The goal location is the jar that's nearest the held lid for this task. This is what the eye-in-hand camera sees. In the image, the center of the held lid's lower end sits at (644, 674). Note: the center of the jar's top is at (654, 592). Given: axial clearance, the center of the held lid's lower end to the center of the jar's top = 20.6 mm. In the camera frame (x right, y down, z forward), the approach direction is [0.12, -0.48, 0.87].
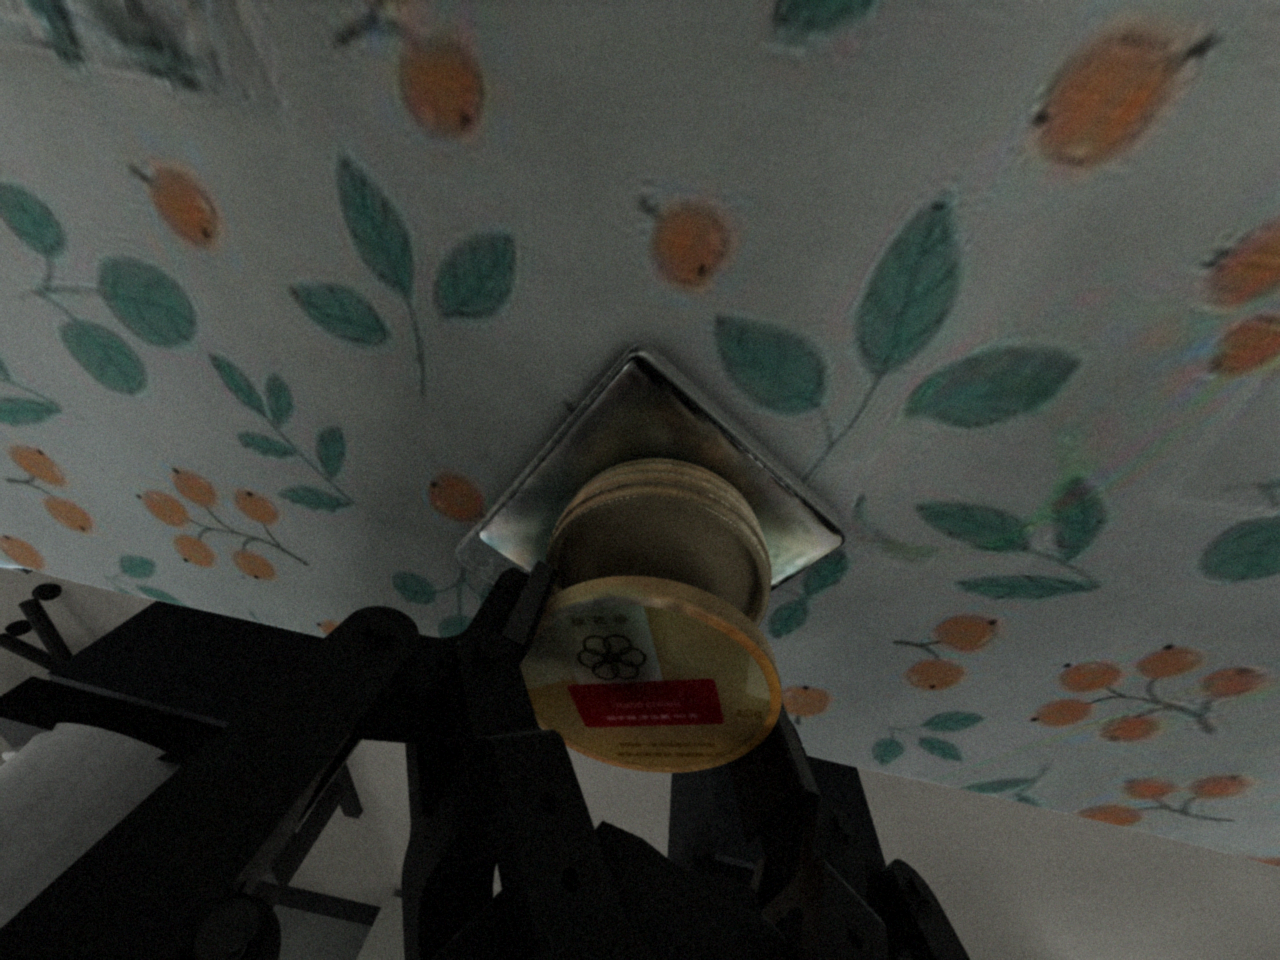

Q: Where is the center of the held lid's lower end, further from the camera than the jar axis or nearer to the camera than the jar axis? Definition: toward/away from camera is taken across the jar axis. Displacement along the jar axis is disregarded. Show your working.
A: Leading end at (644, 674), jar at (654, 592)
Gap along the axis ≈ 20.6 mm
Pushed straight on, it lands at (651, 620)
Its miss has a component of 27.9 px further from the camera
Scale that way ≈ 2.24 px/mm
Offset = 27.9 / 2.24 = 12.5 mm
Answer: Further

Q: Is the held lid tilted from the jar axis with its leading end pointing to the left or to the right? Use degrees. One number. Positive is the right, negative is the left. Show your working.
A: Leading end at (644, 674)
10 mm back along its center line: (640, 707)
If it were straight, that would be at (640, 707)
The difference has a component of 0.1 px to the left
At about 3.72 px/mm, that's 0.1 / 3.72 = 0.0 mm
Its rear end leans asin(0.0 / 10) = 0° that way
Answer: 0

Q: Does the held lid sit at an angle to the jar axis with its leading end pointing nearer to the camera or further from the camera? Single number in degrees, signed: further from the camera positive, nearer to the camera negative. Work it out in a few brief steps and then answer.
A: If it were straight, the held lid would be seen about 54° from end-on
It's seen about 53° from end-on
Its rear end leans 54 - 53 = 1° nearer to the camera, so its leading end points further from the camera
Answer: 1
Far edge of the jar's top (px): (644, 666)
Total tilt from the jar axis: 1 degree
